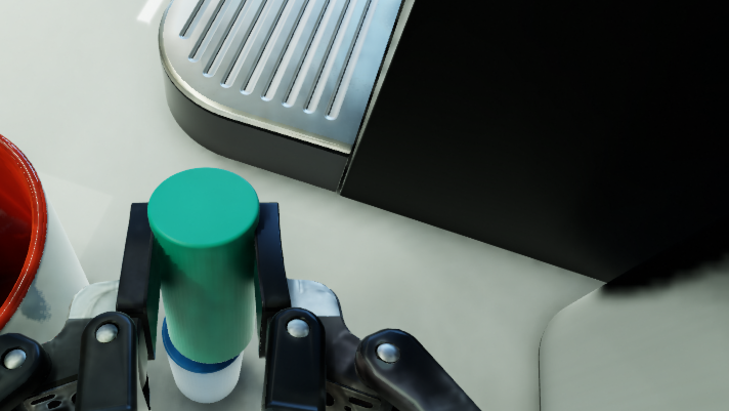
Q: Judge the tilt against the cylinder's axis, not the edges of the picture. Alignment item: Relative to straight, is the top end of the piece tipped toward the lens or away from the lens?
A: The top end is tipped 15° away from the lens.
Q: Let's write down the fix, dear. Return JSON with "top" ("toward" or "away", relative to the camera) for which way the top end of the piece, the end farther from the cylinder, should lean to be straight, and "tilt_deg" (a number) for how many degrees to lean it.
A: {"top": "toward", "tilt_deg": 15}
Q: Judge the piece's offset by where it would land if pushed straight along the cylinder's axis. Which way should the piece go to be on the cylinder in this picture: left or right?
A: left
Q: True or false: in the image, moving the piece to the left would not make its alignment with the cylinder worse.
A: True
